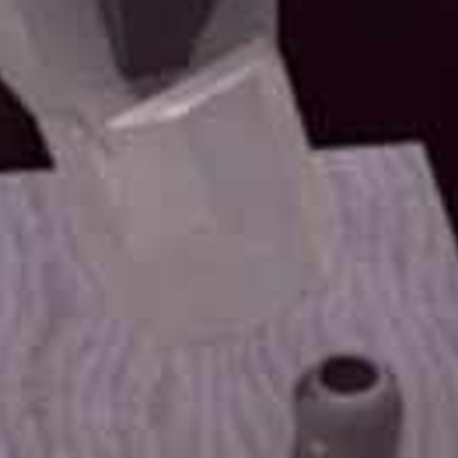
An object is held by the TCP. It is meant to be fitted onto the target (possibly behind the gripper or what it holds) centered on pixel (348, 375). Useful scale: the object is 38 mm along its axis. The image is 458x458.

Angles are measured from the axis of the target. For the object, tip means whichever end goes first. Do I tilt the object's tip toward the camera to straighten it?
No.
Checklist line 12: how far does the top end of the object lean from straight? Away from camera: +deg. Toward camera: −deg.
6°
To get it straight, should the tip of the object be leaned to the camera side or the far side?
Lean it 6° to the far side.
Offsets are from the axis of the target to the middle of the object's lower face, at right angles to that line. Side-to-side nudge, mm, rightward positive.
8.8 mm
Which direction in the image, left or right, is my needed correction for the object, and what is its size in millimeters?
Right, 8.8 mm
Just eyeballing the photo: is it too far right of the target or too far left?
It's too far left.
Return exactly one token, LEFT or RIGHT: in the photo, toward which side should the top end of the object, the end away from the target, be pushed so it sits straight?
RIGHT
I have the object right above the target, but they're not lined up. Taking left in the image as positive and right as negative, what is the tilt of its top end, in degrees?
16°
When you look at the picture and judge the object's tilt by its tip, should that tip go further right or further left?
The tip should go further left.
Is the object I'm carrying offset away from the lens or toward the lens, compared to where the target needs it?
It's offset away from the lens.
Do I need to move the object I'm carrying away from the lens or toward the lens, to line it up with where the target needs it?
I need to move it toward the lens.
